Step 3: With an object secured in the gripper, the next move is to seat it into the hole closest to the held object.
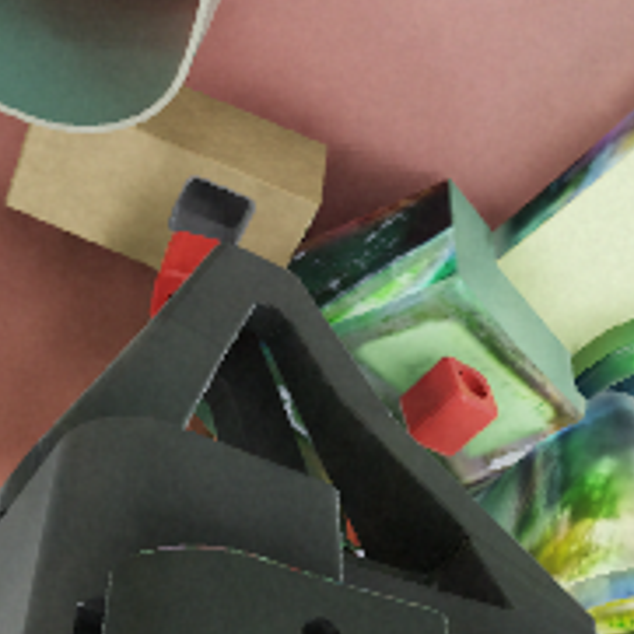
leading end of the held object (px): (199, 261)
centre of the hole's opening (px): (211, 215)
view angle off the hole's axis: 34 degrees
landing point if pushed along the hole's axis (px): (208, 234)
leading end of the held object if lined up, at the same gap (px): (203, 242)
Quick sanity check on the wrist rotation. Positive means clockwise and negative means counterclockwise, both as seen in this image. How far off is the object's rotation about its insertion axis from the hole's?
-10°
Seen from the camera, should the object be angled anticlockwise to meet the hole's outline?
No
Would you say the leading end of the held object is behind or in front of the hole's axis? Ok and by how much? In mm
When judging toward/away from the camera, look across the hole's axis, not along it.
3.9 mm behind
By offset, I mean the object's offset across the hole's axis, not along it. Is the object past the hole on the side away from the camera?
Yes
